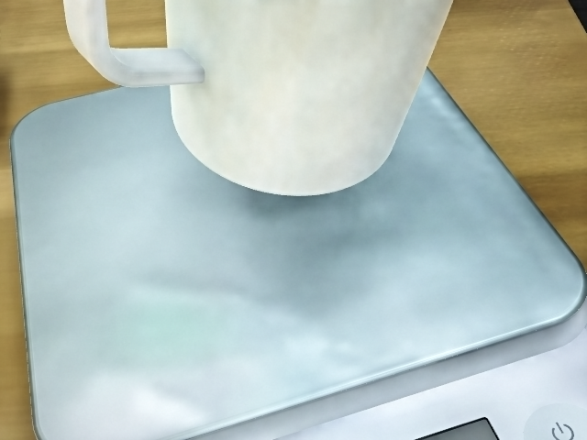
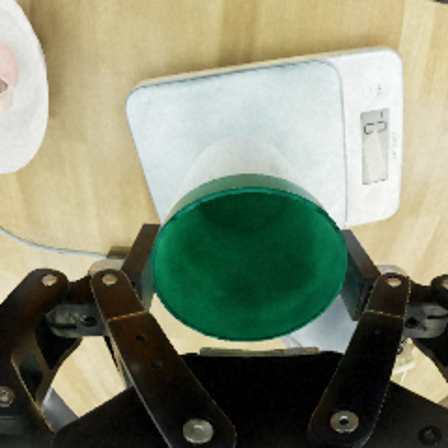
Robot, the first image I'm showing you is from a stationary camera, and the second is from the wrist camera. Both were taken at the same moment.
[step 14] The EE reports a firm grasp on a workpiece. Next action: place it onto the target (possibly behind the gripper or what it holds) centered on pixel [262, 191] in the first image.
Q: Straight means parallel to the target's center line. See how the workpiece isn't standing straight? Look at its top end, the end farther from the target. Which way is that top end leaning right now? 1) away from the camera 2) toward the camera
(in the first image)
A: 2
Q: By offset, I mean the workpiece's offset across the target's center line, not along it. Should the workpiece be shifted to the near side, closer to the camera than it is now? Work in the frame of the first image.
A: Yes
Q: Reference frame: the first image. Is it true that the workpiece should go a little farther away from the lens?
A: No
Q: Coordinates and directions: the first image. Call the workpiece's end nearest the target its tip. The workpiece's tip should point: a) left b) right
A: b
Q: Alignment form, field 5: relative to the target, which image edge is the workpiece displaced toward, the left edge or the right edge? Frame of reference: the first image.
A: Right edge
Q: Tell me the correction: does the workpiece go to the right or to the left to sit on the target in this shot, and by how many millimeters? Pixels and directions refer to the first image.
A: To the left, 9 millimeters
